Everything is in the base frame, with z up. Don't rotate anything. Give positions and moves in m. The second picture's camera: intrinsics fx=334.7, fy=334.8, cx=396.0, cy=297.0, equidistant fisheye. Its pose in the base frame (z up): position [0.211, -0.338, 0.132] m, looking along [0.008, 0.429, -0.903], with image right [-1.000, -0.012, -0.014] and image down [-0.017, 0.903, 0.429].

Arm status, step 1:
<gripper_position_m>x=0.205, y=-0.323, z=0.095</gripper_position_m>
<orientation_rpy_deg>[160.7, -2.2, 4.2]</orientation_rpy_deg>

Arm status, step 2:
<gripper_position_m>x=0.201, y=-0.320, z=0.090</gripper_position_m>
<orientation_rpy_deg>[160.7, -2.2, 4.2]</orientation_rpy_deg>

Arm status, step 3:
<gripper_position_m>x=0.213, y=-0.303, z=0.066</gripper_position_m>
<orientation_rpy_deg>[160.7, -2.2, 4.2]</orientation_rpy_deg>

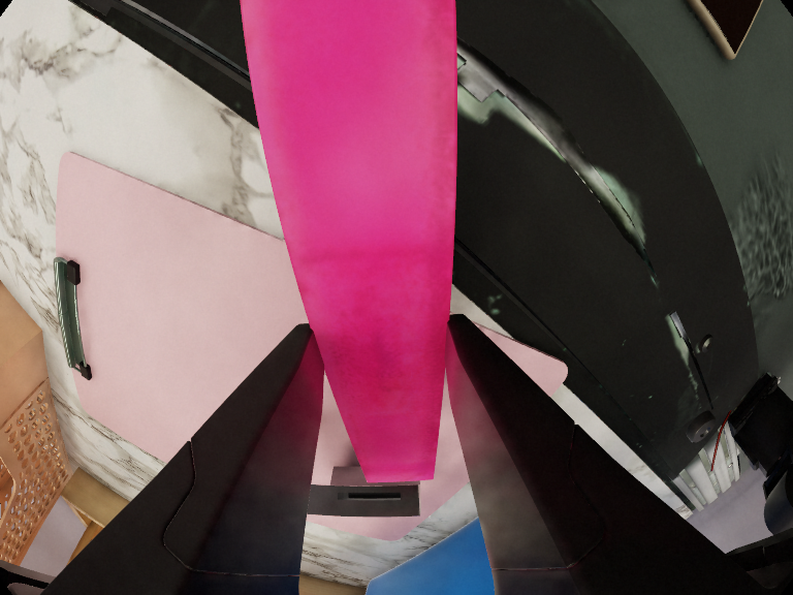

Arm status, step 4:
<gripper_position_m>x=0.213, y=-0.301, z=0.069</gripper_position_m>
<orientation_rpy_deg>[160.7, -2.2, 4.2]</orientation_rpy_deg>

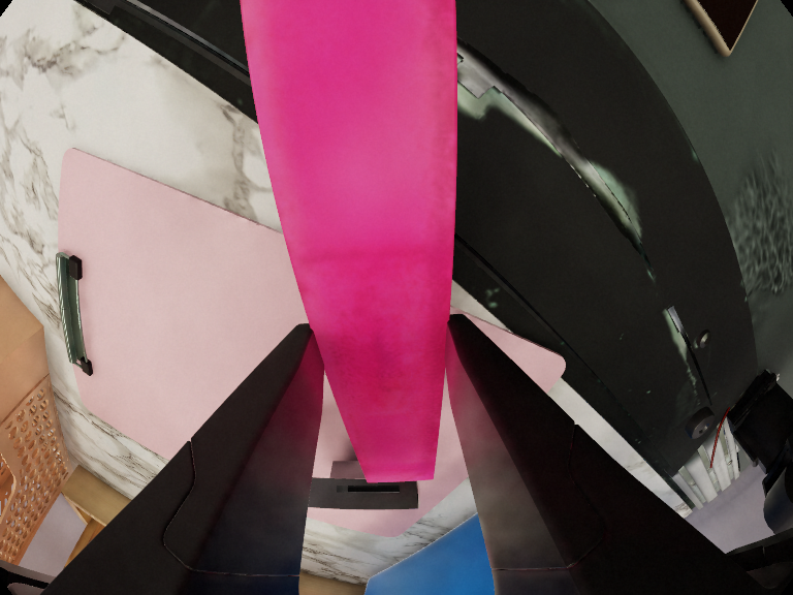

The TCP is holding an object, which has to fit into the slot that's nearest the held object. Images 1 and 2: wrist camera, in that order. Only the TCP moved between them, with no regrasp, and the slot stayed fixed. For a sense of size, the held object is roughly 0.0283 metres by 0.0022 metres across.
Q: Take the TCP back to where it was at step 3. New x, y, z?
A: x=0.213, y=-0.303, z=0.066
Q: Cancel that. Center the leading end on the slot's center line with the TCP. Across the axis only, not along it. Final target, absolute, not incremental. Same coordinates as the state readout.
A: x=0.229, y=-0.297, z=0.072
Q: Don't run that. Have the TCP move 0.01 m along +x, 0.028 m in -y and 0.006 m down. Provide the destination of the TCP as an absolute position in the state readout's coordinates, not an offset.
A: x=0.223, y=-0.329, z=0.063
